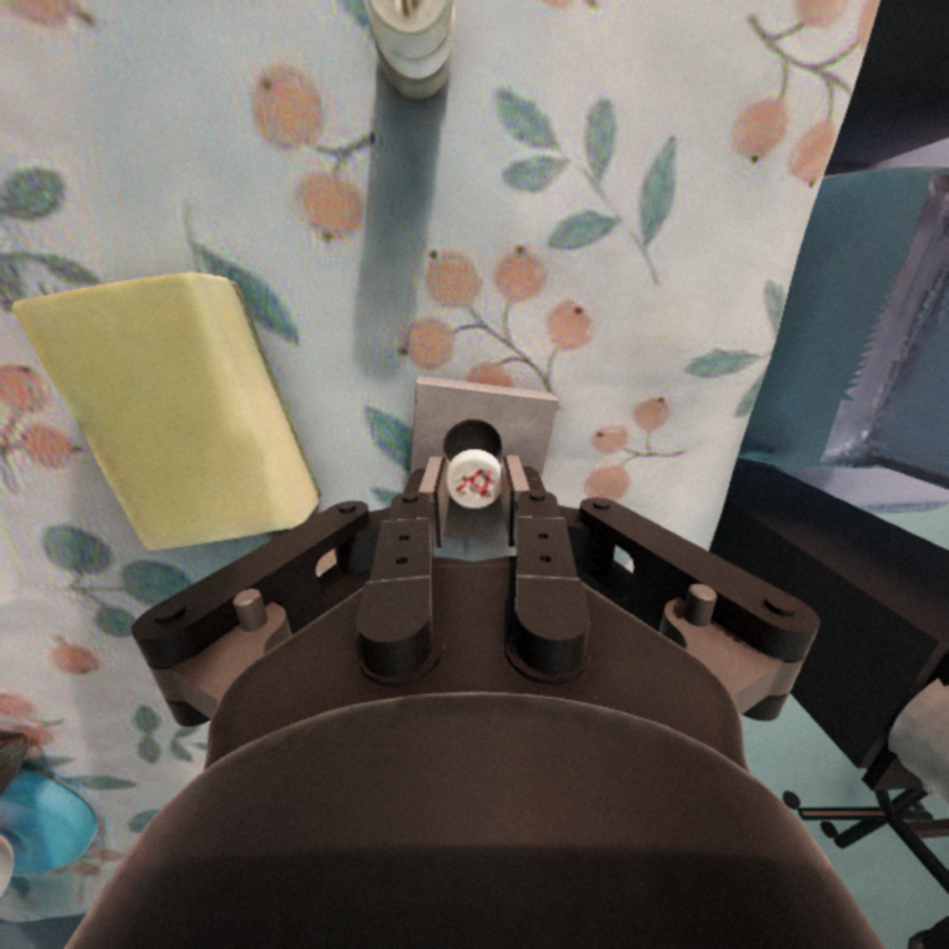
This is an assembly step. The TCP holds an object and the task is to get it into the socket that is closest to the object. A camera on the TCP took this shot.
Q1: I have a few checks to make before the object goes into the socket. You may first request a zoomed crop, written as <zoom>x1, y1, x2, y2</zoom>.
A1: <zoom>400, 380, 570, 550</zoom>
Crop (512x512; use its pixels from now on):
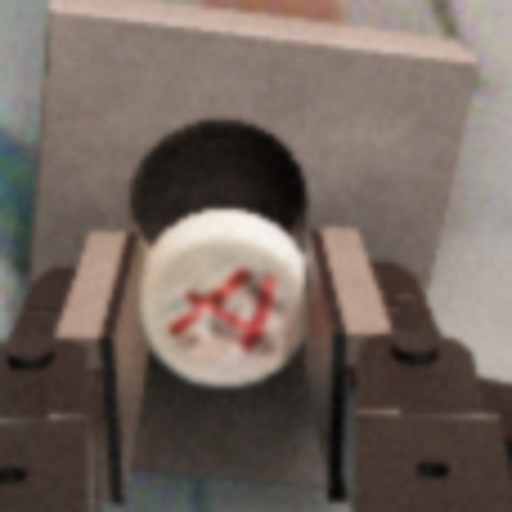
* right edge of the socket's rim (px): [307, 194]
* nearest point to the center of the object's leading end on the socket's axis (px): [219, 215]
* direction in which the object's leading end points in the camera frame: [0.00, -0.41, 0.91]
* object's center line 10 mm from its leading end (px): [224, 314]
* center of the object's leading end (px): [224, 284]
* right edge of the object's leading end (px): [307, 275]
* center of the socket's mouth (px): [218, 206]
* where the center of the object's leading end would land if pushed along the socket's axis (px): [223, 274]
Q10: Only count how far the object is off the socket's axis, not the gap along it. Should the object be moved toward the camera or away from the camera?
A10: toward the camera
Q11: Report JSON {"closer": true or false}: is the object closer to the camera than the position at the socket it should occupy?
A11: {"closer": false}
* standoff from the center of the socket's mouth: 3.9 mm
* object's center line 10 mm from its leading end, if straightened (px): [228, 312]
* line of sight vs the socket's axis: 19°
